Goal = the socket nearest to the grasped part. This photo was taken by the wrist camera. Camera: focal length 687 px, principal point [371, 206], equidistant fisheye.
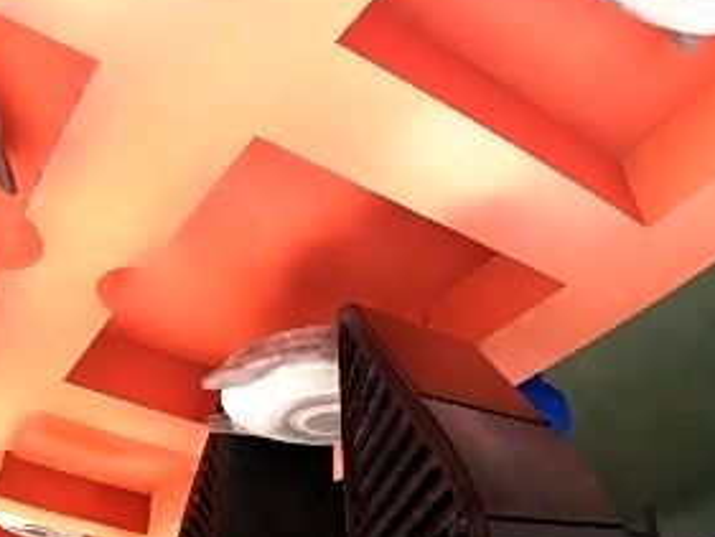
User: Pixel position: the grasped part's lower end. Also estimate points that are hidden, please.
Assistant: [335, 369]

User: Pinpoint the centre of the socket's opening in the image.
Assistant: [283, 342]

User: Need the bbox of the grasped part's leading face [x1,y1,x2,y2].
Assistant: [223, 317, 447, 409]

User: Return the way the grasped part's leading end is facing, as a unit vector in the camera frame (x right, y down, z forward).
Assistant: [-0.07, -0.79, 0.60]

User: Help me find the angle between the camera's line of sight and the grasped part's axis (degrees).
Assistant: 66°

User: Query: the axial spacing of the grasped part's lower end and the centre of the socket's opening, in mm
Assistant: 3.9 mm

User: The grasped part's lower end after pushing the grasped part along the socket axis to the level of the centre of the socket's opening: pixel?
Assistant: [335, 351]

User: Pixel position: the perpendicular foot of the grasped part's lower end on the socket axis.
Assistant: [283, 360]

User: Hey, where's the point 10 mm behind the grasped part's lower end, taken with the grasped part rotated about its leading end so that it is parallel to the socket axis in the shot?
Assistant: [336, 418]

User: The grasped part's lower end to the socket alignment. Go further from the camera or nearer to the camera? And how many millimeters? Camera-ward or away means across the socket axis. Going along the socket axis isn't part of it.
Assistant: Nearer, 3.2 mm

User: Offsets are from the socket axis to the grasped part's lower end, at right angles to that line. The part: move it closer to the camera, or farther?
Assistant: Closer

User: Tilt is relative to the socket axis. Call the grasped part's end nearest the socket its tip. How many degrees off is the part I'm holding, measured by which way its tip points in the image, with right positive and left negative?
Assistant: -2°

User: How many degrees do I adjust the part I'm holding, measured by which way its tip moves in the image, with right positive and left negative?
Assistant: 2°

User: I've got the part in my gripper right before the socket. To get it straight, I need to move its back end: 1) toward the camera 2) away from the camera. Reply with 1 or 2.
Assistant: 1

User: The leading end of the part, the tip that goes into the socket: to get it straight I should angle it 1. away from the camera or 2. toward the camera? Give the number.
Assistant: 1
